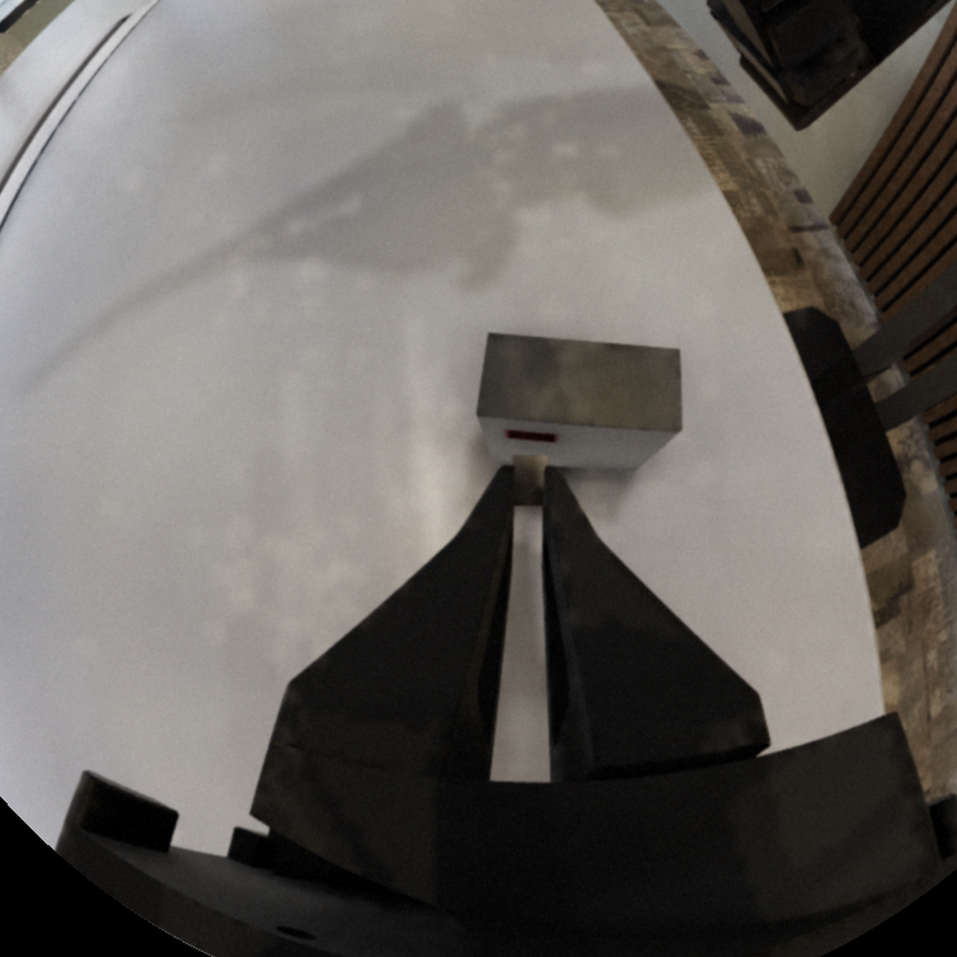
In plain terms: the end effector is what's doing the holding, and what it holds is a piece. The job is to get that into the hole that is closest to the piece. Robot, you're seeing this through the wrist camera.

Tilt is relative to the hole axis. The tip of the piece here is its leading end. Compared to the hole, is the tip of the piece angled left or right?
Left.
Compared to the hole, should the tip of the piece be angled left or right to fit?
Right.
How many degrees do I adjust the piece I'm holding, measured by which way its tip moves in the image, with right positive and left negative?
5°
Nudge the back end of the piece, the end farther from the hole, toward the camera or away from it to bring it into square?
Toward the camera
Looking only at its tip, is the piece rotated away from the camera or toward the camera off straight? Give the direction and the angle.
Toward the camera, 16°
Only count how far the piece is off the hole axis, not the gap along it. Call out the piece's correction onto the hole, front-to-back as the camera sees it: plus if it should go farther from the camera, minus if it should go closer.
+2.6 mm
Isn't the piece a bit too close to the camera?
Yes
